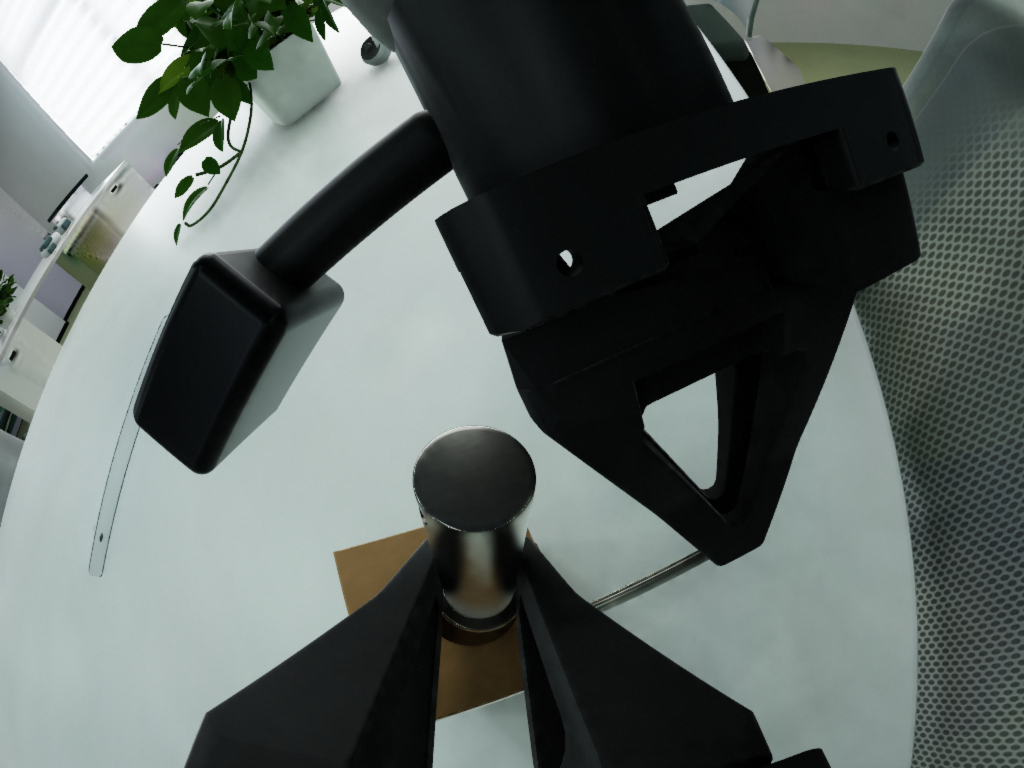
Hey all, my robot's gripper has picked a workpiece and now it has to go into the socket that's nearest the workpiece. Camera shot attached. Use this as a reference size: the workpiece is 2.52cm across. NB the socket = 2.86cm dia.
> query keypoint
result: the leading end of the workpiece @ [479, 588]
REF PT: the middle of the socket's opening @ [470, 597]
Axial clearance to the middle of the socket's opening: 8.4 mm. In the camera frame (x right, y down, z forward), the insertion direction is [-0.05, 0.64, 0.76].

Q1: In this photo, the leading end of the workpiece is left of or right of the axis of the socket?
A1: Right
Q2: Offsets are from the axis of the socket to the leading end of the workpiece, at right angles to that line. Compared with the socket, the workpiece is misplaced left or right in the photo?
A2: Right
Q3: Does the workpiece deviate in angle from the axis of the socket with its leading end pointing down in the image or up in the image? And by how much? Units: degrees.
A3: 0°
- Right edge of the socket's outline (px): [521, 598]
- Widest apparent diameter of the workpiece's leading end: 93 px
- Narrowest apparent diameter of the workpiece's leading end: 87 px
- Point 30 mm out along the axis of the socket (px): [467, 566]
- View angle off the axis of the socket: 14°
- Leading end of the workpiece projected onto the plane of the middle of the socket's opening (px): [479, 595]
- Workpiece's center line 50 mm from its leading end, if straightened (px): [476, 513]
